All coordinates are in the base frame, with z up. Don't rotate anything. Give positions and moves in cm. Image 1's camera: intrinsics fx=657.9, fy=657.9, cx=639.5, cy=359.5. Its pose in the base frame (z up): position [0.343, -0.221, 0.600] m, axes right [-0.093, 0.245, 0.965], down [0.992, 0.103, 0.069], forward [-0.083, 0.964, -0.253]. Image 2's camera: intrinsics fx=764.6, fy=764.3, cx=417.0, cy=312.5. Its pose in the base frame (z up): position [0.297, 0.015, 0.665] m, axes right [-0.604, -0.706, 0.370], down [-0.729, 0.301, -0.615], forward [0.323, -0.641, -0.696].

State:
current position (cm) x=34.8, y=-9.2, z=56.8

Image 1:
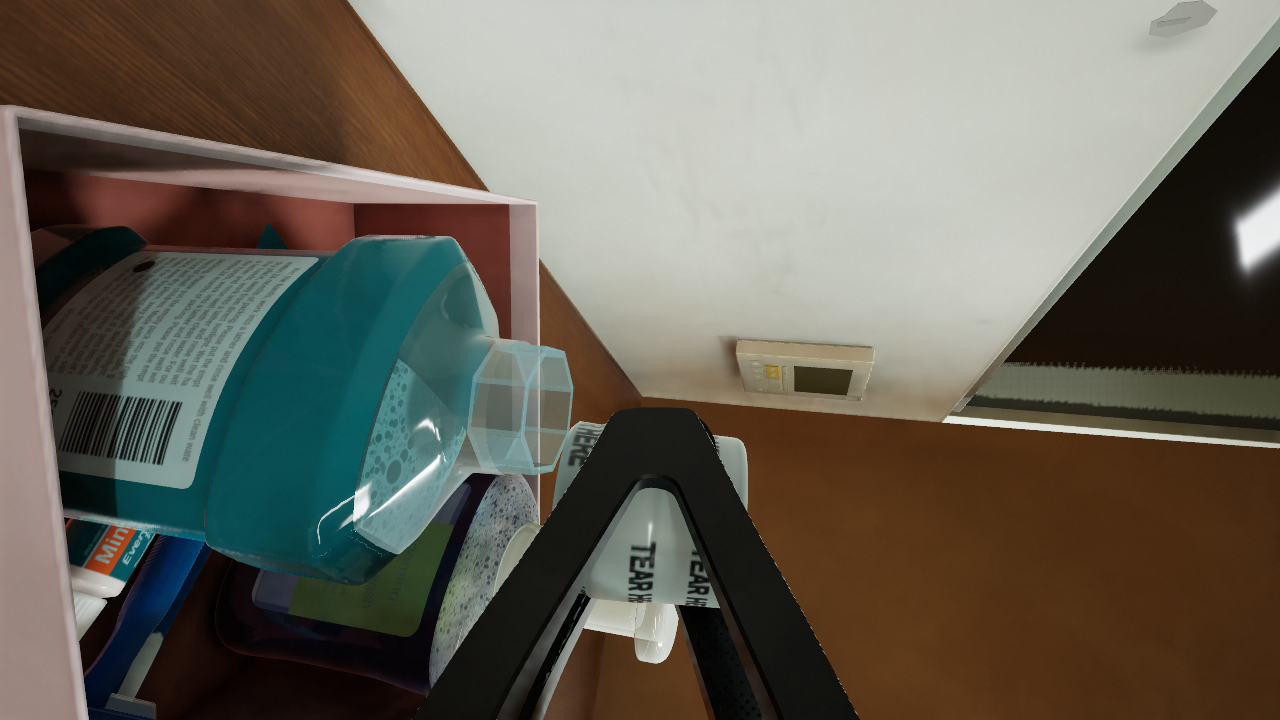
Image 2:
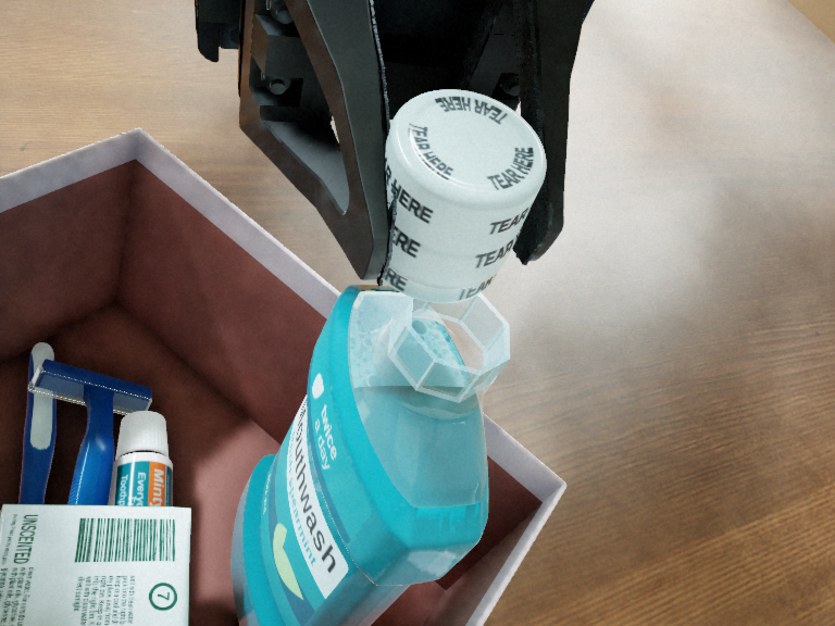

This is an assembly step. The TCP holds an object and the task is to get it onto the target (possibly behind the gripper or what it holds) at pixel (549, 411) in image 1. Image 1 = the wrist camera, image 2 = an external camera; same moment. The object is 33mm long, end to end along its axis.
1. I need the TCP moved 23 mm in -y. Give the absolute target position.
x=34.8, y=-11.5, z=56.8
